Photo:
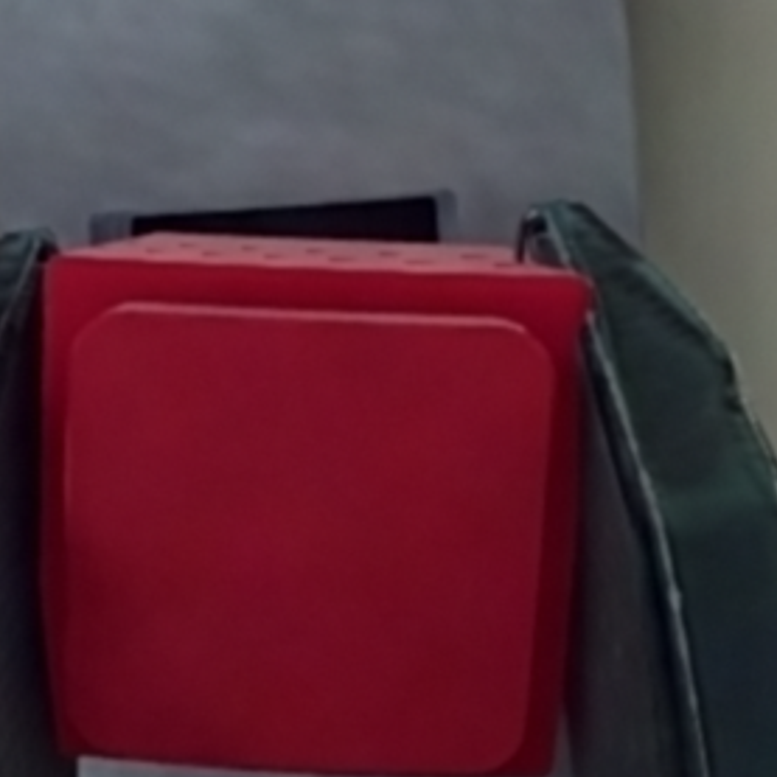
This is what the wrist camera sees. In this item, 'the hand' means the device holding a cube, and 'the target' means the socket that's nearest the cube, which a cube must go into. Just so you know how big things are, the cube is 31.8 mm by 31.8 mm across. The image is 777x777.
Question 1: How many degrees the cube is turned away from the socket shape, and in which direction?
6° clockwise
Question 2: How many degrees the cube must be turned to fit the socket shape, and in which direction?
6° counterclockwise
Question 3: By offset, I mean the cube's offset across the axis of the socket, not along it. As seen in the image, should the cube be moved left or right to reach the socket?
Left
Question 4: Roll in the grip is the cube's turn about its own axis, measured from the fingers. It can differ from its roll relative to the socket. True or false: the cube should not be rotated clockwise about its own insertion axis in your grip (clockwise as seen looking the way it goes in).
True
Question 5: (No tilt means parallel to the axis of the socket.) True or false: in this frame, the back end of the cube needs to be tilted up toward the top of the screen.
True
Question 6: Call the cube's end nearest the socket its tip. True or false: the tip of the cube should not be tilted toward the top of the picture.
True
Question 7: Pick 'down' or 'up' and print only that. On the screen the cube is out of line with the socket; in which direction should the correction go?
up
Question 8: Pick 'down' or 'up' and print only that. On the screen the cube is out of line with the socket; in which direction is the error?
down
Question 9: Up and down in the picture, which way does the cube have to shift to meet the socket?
Up
